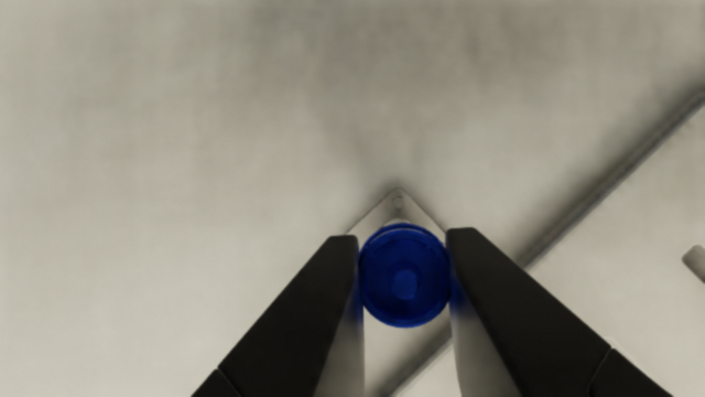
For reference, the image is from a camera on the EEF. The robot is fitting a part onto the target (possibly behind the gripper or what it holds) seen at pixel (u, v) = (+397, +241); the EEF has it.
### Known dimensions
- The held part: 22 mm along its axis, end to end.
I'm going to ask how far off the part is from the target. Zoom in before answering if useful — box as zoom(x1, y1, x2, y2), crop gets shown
zoom(290, 180, 480, 370)
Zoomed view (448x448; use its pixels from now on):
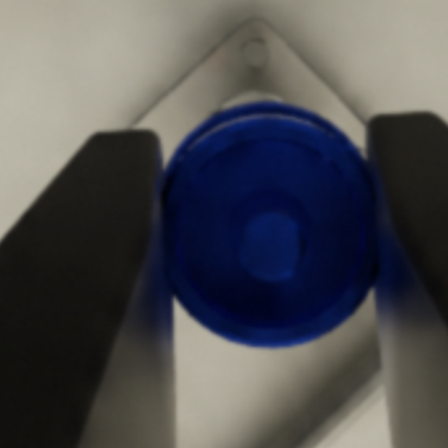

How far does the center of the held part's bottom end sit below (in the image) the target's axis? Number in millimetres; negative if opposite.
5.1

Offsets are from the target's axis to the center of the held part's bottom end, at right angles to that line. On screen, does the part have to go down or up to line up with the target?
Up

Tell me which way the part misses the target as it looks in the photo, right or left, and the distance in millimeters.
Right, 0.8 millimeters

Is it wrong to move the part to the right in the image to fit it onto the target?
Yes

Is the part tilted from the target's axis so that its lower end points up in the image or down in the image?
up

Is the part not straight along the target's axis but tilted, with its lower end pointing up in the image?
yes
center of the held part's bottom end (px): (266, 210)
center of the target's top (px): (252, 145)
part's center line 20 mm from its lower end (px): (270, 243)
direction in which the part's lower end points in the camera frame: [0.06, 0.01, 1.00]

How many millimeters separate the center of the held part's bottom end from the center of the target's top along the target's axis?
Unclear from nearly end-on: about 7 to 21 mm. A side view would settle it.
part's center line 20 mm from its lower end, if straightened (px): (271, 202)
